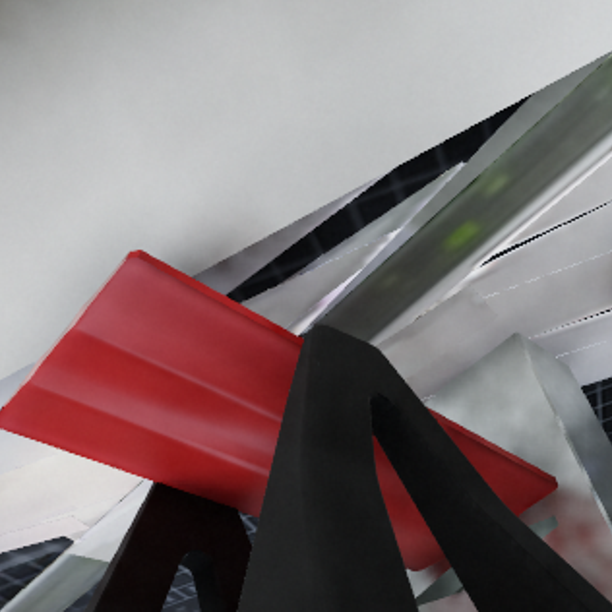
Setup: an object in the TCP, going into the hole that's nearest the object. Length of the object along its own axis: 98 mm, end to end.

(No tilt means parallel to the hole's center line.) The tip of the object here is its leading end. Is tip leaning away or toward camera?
toward
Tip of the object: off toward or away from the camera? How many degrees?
Toward, 5°
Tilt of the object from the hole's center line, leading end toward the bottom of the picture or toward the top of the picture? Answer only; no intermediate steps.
down
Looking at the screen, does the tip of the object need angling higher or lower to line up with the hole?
Higher
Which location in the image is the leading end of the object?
[484, 529]
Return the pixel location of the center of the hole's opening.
[478, 566]
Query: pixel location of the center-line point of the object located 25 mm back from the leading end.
[407, 496]
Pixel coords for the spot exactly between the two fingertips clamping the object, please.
[262, 413]
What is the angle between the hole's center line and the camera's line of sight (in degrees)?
37
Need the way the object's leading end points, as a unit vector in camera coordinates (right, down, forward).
[0.72, 0.50, 0.49]
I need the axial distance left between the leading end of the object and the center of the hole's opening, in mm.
1.0
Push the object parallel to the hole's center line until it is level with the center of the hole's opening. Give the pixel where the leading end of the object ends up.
[487, 530]
